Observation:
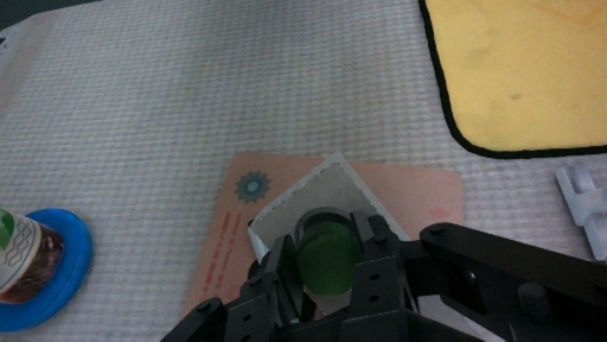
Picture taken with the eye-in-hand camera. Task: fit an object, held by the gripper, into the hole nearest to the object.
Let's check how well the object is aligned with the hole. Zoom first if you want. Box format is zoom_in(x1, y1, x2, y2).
zoom_in(280, 200, 400, 320)
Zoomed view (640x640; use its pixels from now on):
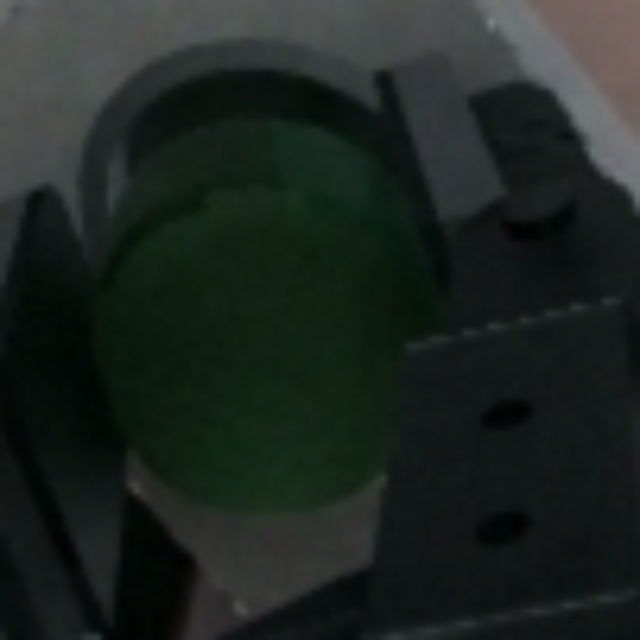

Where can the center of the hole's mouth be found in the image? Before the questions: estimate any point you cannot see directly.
(263, 217)

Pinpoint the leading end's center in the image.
(261, 268)

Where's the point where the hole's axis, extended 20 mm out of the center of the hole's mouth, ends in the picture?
(249, 317)

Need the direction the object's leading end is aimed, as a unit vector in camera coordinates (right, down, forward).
[0.05, -0.18, 0.98]

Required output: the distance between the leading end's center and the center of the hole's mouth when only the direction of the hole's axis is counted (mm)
7.2

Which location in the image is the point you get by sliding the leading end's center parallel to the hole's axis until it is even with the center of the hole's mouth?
(265, 234)

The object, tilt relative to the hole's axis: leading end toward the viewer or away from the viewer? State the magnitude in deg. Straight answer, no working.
3.5 degrees away

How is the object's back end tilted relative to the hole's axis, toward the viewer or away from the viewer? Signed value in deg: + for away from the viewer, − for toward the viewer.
-3.5

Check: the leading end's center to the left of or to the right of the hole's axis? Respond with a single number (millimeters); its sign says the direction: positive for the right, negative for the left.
+0.4

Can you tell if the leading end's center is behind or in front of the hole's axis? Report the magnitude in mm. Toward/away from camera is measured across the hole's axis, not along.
1.7 mm behind

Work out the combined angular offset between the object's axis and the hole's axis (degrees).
5.7
